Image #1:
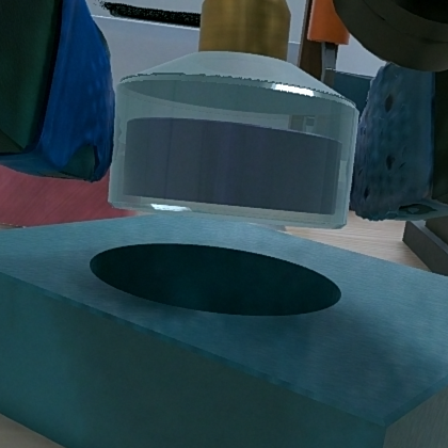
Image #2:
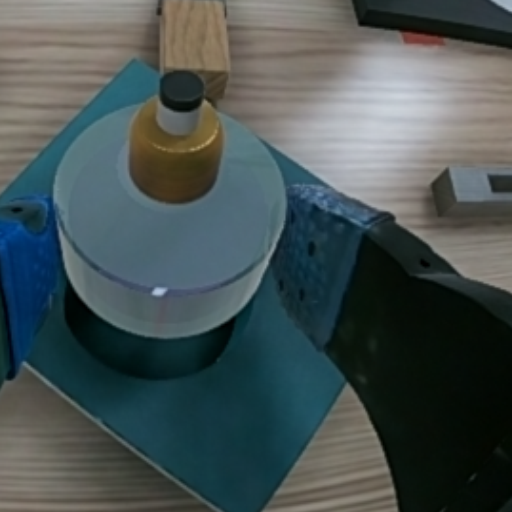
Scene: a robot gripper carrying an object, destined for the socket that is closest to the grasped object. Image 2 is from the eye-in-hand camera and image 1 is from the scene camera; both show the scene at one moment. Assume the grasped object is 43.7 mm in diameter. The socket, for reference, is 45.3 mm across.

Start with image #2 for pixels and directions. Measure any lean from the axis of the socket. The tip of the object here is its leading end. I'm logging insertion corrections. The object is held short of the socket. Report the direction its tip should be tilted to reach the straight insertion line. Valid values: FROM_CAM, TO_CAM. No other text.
FROM_CAM
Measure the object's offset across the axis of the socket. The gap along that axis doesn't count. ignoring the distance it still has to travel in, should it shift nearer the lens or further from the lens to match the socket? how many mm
nearer the lens, 5.5 mm
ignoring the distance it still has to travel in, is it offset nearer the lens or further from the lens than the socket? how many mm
further from the lens, 5.5 mm
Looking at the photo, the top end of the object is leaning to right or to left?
left
